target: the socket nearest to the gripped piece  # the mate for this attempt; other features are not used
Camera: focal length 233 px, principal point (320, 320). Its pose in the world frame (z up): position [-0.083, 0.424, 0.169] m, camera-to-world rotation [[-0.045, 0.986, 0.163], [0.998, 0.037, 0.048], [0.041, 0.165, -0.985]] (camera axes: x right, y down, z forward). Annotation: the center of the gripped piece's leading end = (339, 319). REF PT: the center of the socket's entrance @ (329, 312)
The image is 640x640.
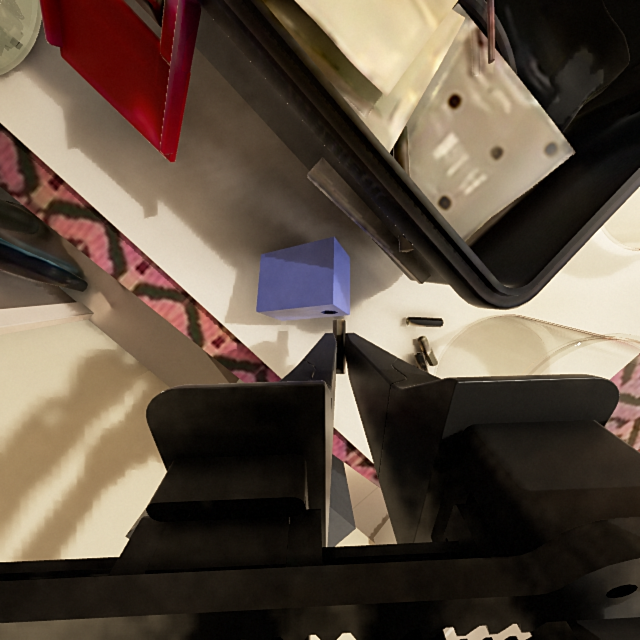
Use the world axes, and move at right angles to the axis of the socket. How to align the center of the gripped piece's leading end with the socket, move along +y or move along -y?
-y
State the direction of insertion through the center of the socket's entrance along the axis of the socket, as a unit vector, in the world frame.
[-0.93, 0.00, -0.37]
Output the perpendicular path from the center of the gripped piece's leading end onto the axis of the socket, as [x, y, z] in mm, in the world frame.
[-1.3, -5.3, 3.3]
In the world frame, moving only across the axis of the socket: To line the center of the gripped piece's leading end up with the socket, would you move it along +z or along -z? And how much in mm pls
+z, 3.3 mm
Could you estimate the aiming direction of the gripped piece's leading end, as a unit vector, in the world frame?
[-0.94, -0.01, -0.34]
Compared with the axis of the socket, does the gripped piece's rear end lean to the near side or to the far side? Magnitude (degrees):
far side, 2°
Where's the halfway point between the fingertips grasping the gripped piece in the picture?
(337, 343)
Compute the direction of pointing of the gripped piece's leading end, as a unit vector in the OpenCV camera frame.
[0.02, -0.98, 0.18]
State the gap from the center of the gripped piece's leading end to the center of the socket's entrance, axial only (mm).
2.6 mm
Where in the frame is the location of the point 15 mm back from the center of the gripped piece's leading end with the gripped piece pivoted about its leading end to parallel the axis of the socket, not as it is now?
(339, 350)
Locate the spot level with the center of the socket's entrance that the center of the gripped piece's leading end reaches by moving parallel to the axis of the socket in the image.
(339, 314)
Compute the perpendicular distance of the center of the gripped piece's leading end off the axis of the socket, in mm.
6.4 mm
